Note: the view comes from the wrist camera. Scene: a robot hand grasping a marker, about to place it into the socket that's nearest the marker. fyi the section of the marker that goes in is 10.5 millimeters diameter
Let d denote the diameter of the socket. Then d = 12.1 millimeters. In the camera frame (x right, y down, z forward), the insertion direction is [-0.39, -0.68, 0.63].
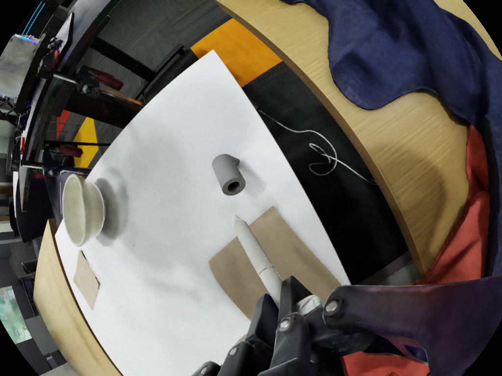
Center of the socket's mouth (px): (234, 186)
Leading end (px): (234, 216)
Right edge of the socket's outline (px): (240, 184)
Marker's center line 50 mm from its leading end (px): (265, 269)
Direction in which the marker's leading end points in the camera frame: [-0.42, -0.54, 0.73]
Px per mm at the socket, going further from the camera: 0.7
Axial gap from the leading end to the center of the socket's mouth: 33.0 mm
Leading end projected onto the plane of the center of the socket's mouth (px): (221, 186)
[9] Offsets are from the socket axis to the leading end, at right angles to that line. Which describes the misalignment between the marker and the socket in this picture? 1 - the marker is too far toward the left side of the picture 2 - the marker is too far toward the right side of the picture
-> 1
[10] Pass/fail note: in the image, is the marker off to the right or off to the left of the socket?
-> Off to the left
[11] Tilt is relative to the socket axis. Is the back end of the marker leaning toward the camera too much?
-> Yes
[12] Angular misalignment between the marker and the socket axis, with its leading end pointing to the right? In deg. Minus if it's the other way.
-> -4
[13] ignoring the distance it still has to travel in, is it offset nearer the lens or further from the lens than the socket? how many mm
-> nearer the lens, 7.4 mm
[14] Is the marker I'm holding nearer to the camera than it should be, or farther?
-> It's nearer than it should be.
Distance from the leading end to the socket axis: 12.2 mm
